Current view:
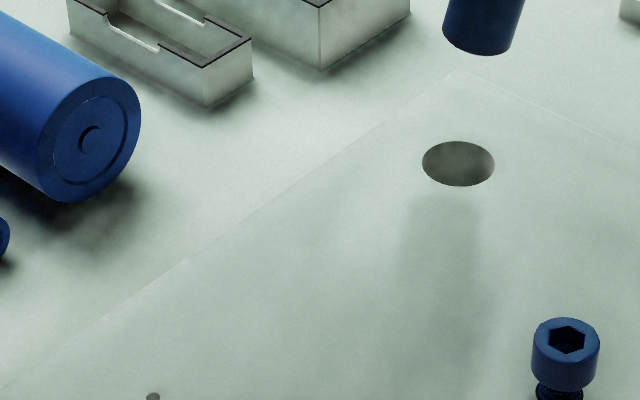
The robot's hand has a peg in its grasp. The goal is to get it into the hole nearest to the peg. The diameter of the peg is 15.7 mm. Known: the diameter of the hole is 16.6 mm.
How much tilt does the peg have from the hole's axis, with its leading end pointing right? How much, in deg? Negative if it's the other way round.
-11.1
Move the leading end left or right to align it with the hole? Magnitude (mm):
2.1 mm left
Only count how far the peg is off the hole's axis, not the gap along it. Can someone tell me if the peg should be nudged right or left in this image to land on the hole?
It should be nudged left.
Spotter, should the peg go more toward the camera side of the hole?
Yes
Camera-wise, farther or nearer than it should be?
Farther
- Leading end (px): [476, 36]
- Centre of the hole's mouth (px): [458, 163]
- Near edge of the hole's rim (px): [457, 186]
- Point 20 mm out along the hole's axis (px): [462, 92]
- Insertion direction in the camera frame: [0.01, 0.77, 0.64]
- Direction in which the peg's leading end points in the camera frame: [-0.18, 0.75, 0.63]
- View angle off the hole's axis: 51.7 degrees
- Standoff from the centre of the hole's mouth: 31.4 mm
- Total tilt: 11.2 degrees
